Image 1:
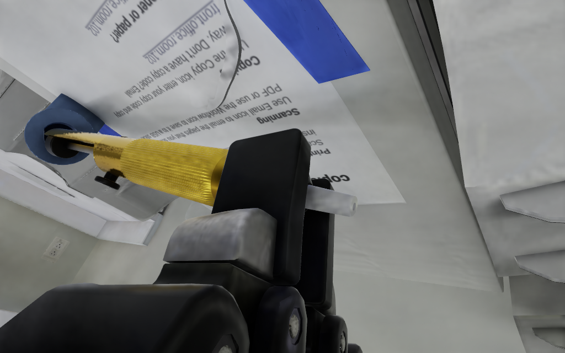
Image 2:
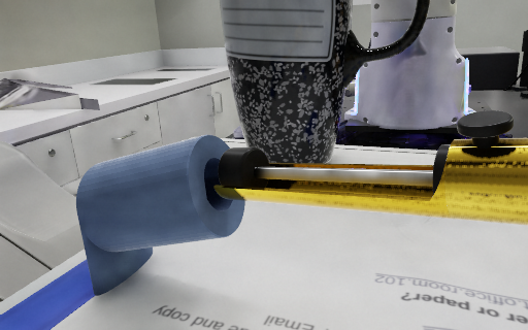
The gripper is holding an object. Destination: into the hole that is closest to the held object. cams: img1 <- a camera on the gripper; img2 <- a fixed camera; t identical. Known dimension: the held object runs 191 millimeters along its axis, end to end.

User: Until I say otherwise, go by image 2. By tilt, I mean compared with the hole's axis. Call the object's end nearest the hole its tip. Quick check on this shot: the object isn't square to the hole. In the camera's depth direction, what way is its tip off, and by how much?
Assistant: Away from the camera, 13°
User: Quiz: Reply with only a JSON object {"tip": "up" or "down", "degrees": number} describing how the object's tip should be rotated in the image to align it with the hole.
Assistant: {"tip": "down", "degrees": 10}
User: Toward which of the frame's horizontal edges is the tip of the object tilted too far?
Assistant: Toward the top edge
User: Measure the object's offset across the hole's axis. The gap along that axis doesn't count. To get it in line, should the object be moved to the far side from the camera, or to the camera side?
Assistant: To the far side from the camera, 2 mm.
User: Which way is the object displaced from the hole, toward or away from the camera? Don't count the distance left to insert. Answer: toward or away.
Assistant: toward
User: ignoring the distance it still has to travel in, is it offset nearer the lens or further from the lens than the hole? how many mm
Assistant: nearer the lens, 2 mm
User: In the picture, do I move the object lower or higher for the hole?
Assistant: Move it lower in the picture.
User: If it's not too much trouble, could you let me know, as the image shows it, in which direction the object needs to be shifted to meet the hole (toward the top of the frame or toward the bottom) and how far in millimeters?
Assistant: Toward the bottom of the frame, 3 mm
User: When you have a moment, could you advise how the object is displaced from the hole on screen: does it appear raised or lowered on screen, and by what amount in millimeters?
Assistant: Raised, 3 mm
